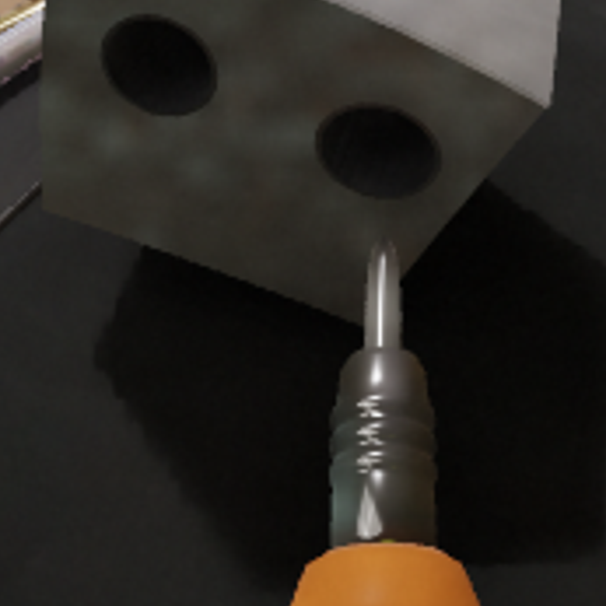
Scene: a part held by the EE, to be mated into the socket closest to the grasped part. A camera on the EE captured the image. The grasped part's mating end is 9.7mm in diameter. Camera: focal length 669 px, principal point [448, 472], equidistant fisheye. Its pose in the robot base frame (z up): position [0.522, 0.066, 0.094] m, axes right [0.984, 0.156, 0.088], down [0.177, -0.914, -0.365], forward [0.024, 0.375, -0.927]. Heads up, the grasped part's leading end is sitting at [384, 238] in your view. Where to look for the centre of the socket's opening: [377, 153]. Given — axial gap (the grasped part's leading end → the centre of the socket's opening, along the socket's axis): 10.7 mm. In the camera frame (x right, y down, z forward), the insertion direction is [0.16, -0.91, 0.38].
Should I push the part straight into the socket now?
No. Swing the part's rear end 11° to the left, pivoting on its leading end. Move the part 3.6 mm to the left and 1.9 mm toward the viewer. Then slide it straight in.
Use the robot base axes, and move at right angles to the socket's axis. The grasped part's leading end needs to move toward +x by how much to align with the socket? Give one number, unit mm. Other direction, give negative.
-3.2
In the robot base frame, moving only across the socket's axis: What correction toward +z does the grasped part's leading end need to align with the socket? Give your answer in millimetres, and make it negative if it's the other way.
2.6
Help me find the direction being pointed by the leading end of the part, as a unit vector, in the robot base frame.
[-0.20, 0.98, 0.02]
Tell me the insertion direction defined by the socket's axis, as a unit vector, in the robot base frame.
[0.00, 1.00, 0.00]
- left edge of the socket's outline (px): [320, 138]
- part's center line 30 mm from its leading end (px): [383, 502]
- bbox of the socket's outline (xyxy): [320, 107, 435, 195]
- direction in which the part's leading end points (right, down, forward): [-0.04, -0.94, 0.34]
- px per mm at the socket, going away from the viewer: 6.2
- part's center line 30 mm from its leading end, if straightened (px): [316, 494]
